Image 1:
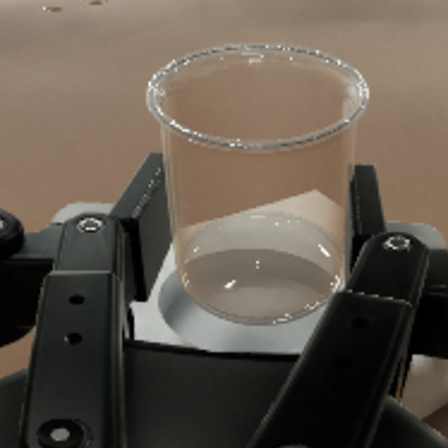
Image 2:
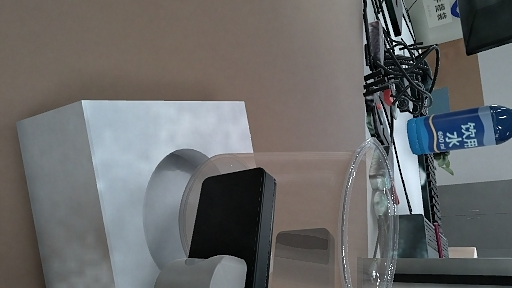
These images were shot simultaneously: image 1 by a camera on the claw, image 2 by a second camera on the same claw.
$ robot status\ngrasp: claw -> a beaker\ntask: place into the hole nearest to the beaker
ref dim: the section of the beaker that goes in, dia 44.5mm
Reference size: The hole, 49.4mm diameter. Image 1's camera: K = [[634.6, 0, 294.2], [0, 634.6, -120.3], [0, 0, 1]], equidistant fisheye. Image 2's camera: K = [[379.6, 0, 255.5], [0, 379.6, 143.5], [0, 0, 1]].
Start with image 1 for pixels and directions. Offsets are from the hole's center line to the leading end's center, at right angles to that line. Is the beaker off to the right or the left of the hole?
It's off to the right.
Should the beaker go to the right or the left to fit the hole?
It should go to the left.
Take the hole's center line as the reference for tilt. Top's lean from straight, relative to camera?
8° toward the camera.
